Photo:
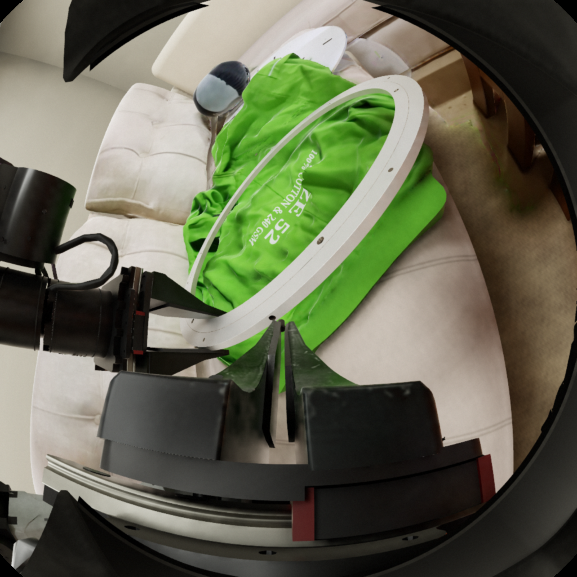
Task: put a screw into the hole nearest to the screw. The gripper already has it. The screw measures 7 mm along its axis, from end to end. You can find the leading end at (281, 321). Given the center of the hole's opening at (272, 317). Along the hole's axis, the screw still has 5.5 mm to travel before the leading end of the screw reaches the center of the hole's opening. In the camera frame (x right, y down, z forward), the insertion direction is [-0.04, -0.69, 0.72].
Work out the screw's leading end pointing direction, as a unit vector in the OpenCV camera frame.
[-0.05, -0.49, 0.87]
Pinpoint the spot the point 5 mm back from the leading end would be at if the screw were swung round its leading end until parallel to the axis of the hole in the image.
(281, 328)
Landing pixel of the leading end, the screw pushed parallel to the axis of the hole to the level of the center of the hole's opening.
(281, 314)
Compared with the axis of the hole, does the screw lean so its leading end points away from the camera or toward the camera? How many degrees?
Unclear from this view: somewhere between 7.0 degrees away and 39.0 degrees away. A closer look or another angle would help.
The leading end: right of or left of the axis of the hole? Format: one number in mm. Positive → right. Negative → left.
+5.3
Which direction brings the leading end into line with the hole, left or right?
Left
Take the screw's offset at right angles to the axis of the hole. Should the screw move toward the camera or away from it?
away
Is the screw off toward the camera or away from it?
toward
